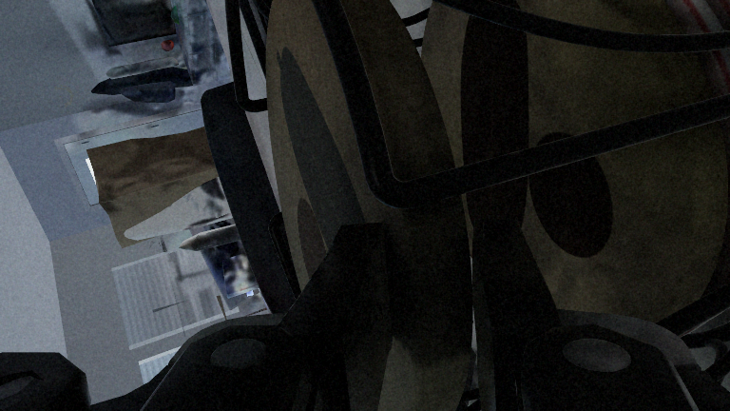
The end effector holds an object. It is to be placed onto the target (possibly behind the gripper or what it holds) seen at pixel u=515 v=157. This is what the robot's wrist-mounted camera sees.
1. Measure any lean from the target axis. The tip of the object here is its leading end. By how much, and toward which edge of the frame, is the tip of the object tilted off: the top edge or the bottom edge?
5.9° toward the bottom edge
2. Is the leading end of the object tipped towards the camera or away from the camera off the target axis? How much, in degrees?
1.2 deg away
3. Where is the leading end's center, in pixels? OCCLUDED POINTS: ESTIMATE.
[361, 203]
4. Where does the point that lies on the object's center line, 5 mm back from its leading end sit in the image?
[340, 207]
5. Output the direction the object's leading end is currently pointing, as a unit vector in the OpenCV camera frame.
[0.93, -0.19, 0.30]
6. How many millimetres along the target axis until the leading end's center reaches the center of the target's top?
40.5 mm
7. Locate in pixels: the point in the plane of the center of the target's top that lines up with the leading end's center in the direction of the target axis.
[514, 154]
